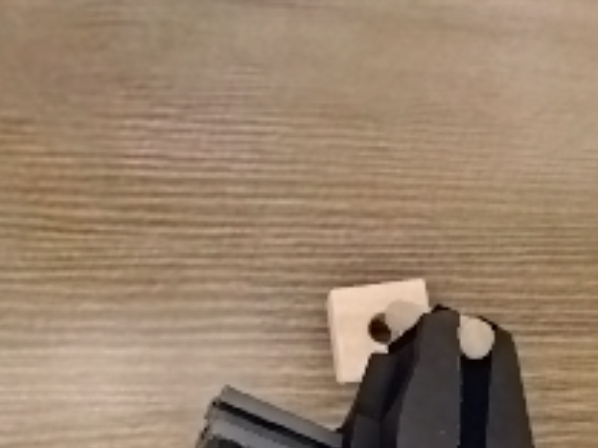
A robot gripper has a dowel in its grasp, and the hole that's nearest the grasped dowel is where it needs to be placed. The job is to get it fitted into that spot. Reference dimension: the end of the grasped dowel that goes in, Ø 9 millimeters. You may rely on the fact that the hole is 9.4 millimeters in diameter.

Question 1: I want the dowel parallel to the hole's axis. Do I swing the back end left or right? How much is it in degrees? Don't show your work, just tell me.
10° left
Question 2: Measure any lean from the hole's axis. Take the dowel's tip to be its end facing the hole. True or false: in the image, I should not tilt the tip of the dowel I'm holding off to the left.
True
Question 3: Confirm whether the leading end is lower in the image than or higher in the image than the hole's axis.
higher
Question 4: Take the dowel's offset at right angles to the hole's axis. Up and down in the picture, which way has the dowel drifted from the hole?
Up
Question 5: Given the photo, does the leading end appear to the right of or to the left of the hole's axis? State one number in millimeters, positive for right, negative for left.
+4
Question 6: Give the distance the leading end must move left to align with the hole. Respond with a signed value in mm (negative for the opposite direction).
+4
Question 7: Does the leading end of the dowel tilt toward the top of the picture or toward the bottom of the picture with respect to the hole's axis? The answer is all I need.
up
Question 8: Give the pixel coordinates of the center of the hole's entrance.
[384, 327]
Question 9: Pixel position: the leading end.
[398, 314]
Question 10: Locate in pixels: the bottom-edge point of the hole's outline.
[384, 344]
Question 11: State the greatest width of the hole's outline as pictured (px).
33
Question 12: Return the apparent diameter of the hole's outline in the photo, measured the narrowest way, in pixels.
31
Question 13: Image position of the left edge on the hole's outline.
[368, 327]
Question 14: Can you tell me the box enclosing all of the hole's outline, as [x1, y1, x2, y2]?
[368, 311, 400, 344]
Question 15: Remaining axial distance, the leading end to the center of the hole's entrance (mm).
Unclear when looking along the axis: roughly 0 to 12 mm. A look from the side would help.
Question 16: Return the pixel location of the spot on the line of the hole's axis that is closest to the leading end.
[387, 325]
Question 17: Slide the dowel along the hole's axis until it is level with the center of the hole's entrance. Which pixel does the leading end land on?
[395, 316]
